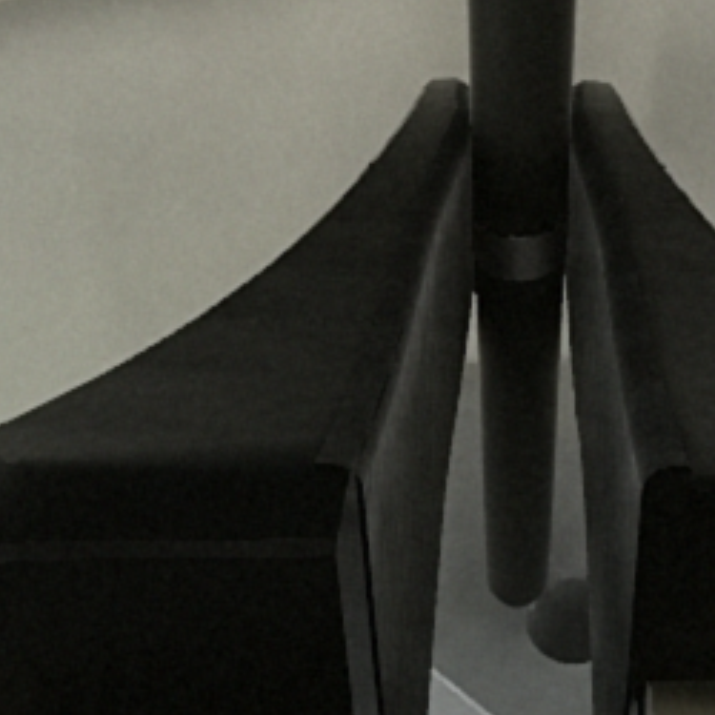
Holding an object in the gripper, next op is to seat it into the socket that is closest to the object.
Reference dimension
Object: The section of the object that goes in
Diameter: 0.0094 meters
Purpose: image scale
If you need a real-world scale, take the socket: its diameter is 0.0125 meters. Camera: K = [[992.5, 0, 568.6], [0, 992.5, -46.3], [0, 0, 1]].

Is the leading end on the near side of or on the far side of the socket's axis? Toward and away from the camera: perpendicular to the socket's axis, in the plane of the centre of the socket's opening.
Far side
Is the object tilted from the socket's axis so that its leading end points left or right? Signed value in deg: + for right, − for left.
0
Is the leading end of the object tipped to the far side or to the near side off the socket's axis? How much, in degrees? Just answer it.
0°
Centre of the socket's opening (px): (572, 614)
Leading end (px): (517, 593)
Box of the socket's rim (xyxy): [524, 567, 620, 664]
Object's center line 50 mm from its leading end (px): (519, 289)
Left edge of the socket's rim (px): (523, 613)
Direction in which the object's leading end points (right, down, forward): [-0.02, 0.92, 0.38]
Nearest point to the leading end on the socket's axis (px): (572, 604)
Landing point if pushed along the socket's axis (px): (517, 603)
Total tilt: 0°
